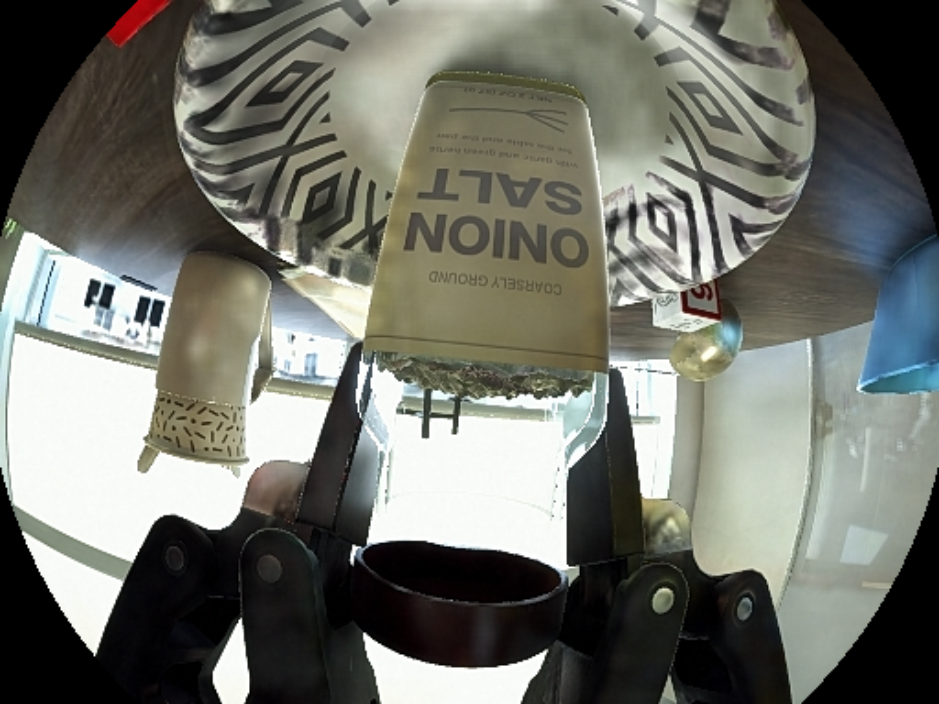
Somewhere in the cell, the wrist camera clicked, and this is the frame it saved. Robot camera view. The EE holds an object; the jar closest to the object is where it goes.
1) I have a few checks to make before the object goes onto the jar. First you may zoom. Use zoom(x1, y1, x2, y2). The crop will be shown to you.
zoom(280, 314, 670, 704)
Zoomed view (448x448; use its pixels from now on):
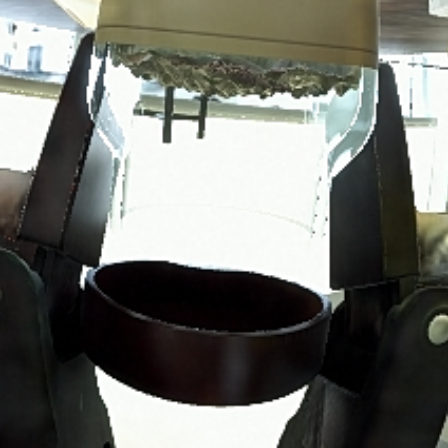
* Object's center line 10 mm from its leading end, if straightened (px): (204, 332)
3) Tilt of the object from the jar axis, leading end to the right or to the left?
Right
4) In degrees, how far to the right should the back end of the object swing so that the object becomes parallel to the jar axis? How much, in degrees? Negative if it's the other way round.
1.9
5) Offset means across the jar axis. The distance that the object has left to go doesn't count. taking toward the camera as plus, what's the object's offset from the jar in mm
+3 mm
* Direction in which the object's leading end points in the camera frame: [0.13, -0.93, 0.34]
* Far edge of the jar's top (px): (218, 205)
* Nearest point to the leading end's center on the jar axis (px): (211, 282)
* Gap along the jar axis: 11 mm
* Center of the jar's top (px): (216, 229)
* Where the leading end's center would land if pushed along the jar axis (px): (214, 234)
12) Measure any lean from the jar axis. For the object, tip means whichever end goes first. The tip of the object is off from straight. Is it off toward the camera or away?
away
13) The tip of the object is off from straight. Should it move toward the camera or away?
toward
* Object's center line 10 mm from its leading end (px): (202, 336)
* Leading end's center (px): (209, 289)
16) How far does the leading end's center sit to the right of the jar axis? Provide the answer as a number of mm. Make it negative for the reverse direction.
0
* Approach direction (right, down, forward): [0.09, -0.98, 0.18]
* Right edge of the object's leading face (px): (328, 297)
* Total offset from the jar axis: 3 mm
